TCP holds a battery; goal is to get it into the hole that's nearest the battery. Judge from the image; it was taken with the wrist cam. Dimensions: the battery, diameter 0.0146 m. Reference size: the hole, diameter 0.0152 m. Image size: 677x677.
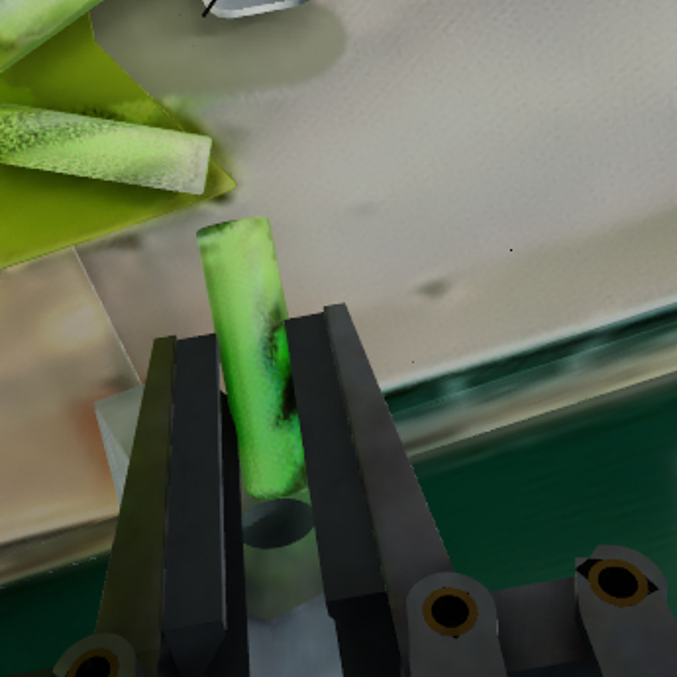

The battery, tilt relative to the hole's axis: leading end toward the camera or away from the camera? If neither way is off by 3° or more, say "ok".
toward
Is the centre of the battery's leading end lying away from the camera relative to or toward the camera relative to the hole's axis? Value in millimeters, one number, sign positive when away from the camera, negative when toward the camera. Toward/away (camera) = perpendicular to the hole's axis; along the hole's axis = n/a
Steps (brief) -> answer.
Leading end at (283, 488), hole at (275, 522)
Gap along the axis ≈ 4.0 mm
Pushed straight in, it lands at (287, 506)
Its miss has a component of 12.9 px away from the camera
Scale that way ≈ 3.06 px/mm
Offset = 12.9 / 3.06 = 4.2 mm
=> 4.2
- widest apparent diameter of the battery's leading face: 77 px
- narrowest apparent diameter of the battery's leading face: 18 px
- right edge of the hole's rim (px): (315, 513)
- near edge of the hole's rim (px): (280, 547)
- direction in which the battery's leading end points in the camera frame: [0.19, 0.98, -0.07]
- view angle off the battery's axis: 77°
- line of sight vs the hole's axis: 56°
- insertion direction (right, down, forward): [0.19, 0.95, 0.25]
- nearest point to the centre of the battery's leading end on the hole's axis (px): (272, 504)
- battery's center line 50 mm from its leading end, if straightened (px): (233, 241)
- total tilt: 19°
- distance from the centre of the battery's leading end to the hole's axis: 5.1 mm
